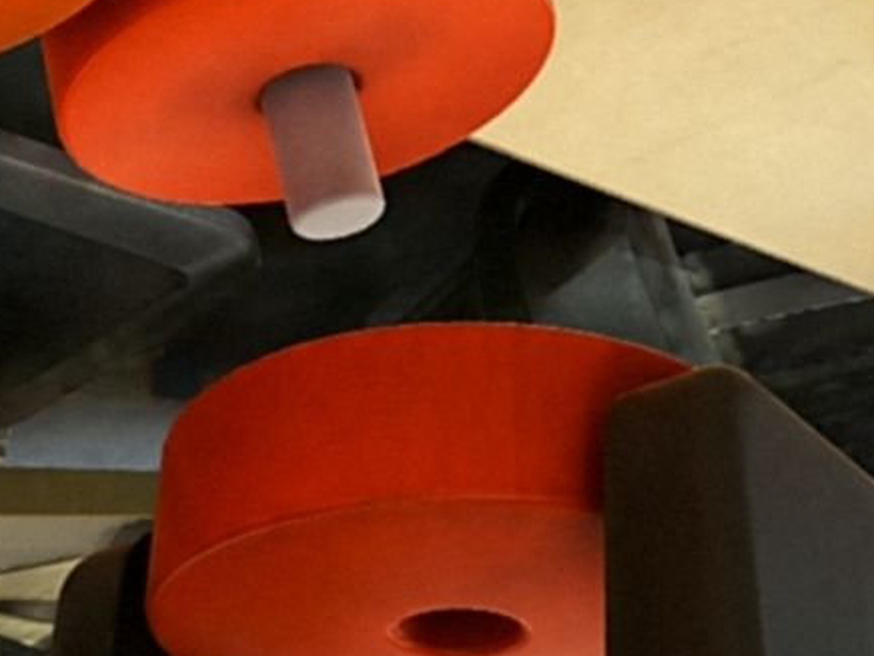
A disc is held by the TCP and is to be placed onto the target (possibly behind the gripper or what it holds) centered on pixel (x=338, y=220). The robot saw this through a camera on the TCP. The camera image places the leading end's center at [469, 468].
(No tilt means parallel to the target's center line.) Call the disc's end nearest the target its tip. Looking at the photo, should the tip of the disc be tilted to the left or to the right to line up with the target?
To the left.
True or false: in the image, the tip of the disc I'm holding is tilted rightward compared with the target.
True
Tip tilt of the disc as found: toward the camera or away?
As found, the tip is tilted 11° away from the camera.
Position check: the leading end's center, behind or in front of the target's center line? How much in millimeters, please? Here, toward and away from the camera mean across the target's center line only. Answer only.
in front, 10.1 mm
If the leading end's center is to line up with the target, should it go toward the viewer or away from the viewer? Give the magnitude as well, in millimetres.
away, 10.1 mm
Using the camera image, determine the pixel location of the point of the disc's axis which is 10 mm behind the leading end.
[468, 627]
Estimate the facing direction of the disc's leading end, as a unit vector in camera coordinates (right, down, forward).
[-0.01, -0.82, 0.58]
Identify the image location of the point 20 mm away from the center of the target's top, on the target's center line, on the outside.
[405, 489]
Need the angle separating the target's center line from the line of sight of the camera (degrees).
67°
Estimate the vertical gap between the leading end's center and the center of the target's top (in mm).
22.4 mm
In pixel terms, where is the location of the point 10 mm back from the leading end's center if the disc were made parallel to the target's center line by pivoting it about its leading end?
[512, 629]
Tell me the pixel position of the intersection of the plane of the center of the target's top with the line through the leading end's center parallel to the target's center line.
[383, 146]
